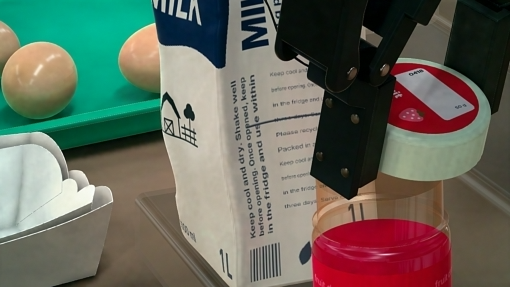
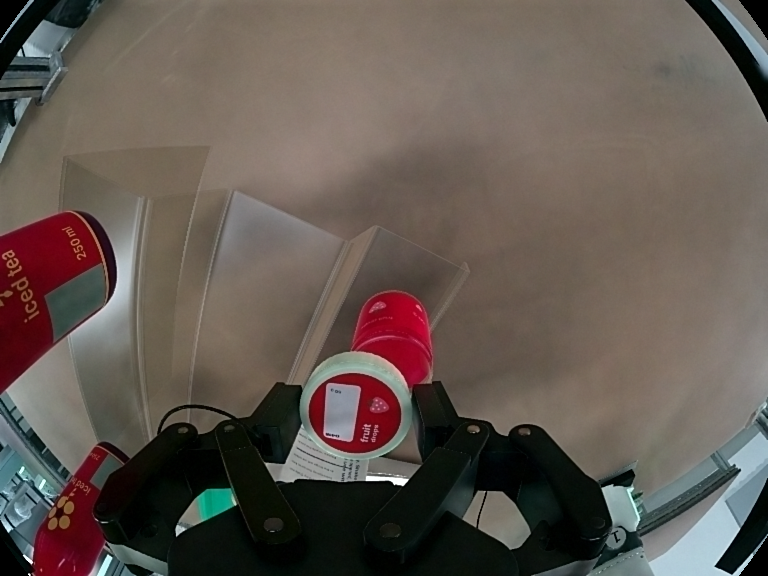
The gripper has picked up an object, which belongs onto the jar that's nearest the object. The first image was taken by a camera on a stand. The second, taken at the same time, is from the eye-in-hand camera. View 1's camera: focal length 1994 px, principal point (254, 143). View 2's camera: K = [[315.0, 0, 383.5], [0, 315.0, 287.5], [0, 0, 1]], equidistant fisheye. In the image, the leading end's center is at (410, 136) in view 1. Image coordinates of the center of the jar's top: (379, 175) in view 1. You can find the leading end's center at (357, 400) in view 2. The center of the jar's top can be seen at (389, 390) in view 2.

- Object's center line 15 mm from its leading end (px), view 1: (417, 103)
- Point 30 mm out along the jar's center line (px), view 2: (387, 431)
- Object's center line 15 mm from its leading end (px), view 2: (355, 413)
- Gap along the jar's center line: 0.0109 m
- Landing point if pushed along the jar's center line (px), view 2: (359, 387)
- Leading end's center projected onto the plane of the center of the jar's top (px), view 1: (411, 163)
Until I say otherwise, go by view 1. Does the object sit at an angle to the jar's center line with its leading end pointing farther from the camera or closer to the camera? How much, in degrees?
Farther, 15°
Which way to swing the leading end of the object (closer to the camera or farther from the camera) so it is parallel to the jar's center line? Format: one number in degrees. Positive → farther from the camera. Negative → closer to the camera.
-15
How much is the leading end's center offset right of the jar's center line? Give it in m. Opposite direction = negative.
0.0122
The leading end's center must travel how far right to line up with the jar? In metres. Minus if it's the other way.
-0.0122
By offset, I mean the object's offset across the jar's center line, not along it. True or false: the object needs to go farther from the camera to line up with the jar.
False
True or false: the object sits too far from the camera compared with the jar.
True
